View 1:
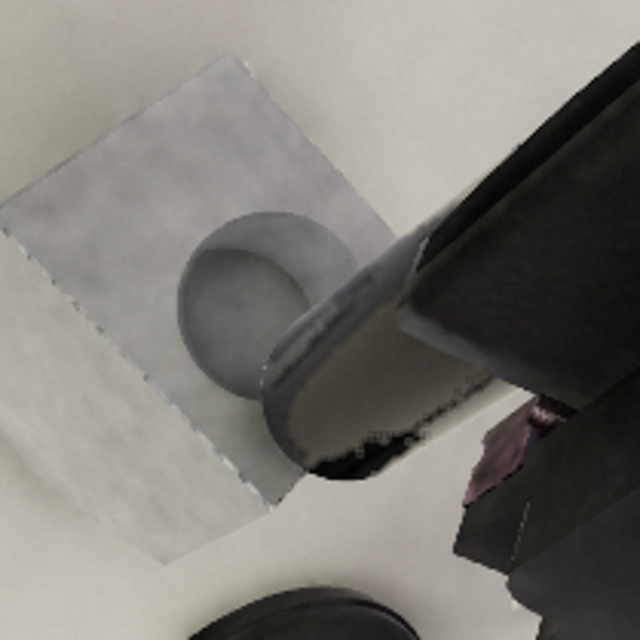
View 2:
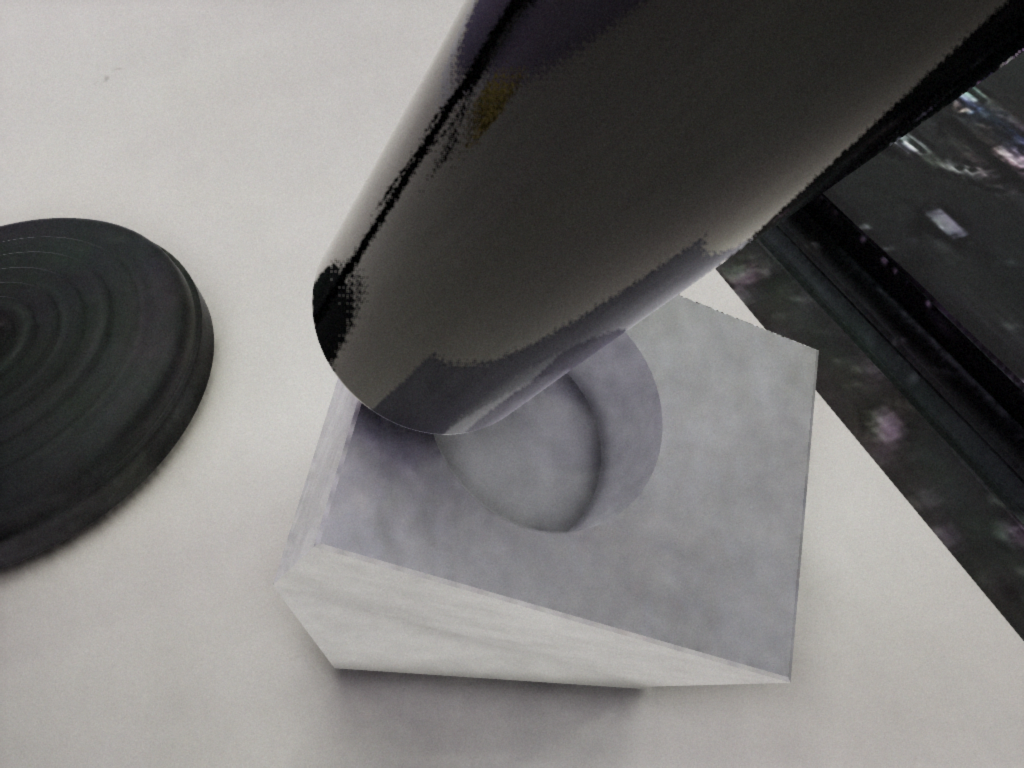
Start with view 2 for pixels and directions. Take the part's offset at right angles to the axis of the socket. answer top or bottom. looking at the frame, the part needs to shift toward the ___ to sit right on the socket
bottom

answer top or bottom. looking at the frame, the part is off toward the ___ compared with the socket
top

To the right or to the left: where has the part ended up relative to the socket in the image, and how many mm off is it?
To the left, 21 mm

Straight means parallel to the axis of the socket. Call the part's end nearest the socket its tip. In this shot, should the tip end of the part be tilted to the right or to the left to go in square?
It should be tilted to the right.

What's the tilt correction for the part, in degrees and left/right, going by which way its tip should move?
4° right

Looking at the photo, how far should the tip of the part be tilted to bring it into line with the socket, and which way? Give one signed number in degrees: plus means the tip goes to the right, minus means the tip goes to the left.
4°
